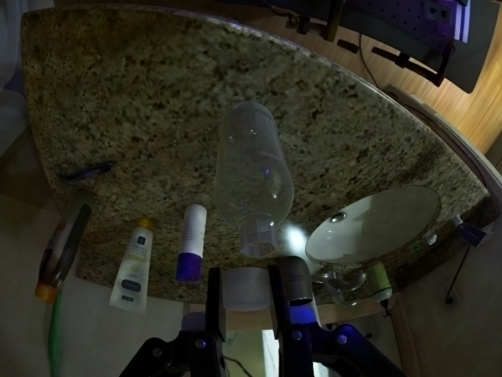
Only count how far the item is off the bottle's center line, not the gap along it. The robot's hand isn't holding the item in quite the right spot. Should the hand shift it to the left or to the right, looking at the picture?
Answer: It should shift it to the right.
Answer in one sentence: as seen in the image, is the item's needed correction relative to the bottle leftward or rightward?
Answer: Its needed correction is rightward.
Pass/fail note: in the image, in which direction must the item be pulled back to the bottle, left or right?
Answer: Right
